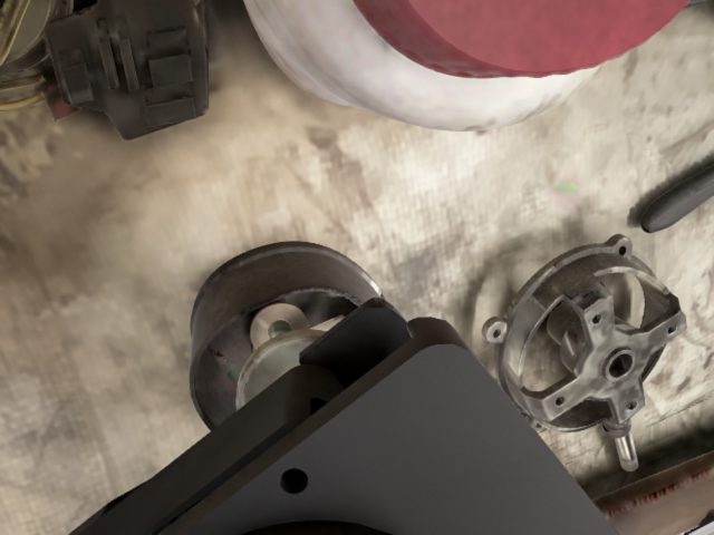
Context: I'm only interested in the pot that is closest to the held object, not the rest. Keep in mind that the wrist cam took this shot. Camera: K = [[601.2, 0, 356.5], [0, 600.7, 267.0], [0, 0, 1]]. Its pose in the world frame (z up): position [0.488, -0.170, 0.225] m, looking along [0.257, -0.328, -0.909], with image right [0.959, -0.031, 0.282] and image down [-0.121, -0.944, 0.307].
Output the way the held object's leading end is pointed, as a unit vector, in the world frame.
[0.16, -0.01, -0.99]
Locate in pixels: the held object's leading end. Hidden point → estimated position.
[306, 392]
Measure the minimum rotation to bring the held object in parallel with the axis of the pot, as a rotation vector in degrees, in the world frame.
[0, 9, 0]
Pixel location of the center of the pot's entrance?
[298, 385]
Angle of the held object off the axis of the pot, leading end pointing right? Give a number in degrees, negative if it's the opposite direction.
+9
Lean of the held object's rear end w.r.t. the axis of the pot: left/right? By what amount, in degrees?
Left, 9°
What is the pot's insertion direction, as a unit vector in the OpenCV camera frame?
[-0.28, -0.31, 0.91]
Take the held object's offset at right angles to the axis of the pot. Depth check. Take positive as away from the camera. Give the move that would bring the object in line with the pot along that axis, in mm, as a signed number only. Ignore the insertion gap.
+9.0
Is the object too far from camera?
No
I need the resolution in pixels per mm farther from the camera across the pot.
2.4
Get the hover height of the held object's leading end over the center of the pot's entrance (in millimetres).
20.3 mm
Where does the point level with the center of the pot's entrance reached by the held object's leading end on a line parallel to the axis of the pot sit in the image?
[294, 363]
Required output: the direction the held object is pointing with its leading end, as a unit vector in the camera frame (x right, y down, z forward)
[-0.13, -0.32, 0.94]
